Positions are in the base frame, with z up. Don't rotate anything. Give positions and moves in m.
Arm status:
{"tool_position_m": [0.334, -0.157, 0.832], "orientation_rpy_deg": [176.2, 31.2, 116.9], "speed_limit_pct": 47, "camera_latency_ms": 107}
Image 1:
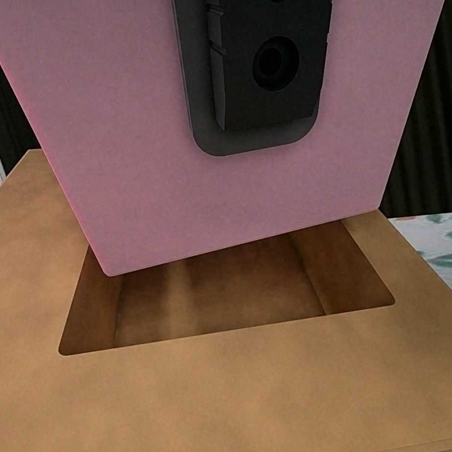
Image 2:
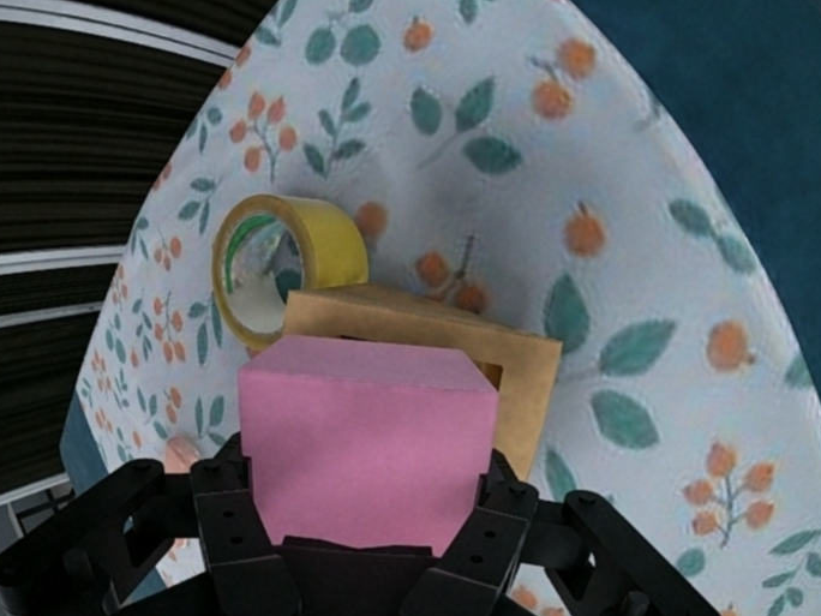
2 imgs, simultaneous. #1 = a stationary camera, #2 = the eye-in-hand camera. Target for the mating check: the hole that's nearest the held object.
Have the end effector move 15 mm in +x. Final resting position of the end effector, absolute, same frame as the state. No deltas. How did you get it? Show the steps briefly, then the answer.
Now at [0.334, -0.157, 0.832]
Move by [0.015, 0.000, 0.000]
x: 0.334 + 0.015 = 0.349
y: -0.157 + 0.000 = -0.157
z: 0.832 + 0.000 = 0.832
Answer: [0.349, -0.157, 0.832]
